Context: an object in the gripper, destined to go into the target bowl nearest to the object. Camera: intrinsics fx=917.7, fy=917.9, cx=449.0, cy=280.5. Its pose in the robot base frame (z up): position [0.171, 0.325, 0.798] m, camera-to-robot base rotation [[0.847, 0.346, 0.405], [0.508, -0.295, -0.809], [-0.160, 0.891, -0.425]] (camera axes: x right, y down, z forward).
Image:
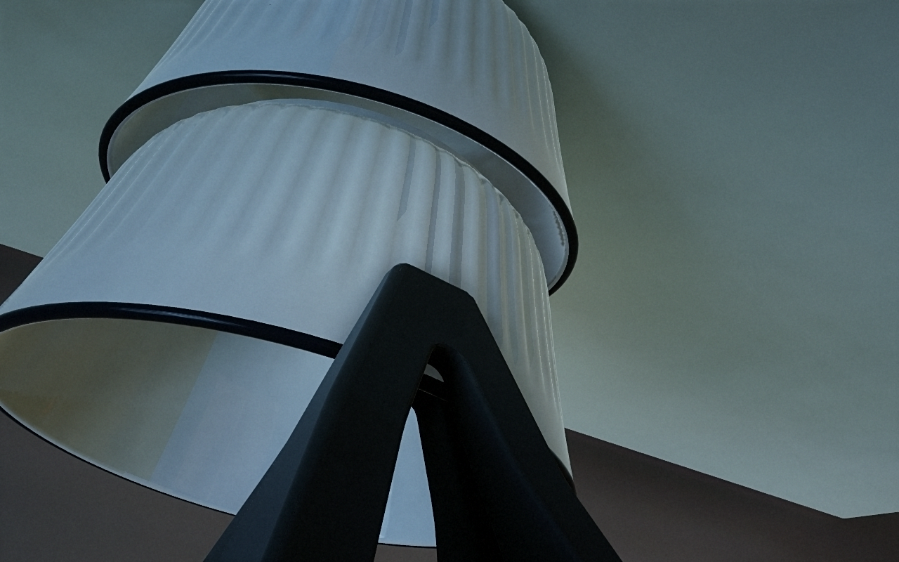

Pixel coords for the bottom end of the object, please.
[347, 208]
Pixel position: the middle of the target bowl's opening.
[339, 229]
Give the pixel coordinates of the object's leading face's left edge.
[185, 162]
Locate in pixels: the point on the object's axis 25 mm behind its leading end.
[318, 307]
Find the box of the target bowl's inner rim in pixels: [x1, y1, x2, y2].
[110, 86, 565, 323]
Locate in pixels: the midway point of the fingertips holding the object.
[427, 293]
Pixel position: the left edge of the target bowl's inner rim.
[110, 173]
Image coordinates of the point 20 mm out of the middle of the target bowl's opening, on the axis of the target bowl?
[321, 305]
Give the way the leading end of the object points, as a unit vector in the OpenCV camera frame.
[0.18, -0.85, 0.49]
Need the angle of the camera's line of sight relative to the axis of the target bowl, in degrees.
63
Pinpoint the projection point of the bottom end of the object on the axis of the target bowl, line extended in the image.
[336, 242]
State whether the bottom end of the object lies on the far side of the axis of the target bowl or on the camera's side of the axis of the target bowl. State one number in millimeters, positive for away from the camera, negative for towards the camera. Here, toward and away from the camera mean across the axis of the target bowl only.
-17.6
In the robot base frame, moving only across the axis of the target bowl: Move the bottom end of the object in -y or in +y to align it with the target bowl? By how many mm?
16.8 mm -y
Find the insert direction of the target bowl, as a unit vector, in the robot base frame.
[0.00, 0.00, -1.00]
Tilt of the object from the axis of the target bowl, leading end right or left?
right
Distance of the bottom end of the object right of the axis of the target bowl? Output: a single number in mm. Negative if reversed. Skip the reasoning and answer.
+0.6
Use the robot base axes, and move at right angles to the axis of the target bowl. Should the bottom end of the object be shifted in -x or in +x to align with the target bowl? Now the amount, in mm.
5.0 mm +x
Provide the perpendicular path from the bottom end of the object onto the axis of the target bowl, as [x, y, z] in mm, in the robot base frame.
[5.0, -16.8, 0.0]
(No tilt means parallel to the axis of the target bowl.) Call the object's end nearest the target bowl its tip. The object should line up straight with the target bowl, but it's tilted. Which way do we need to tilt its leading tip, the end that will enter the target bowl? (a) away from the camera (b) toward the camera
b
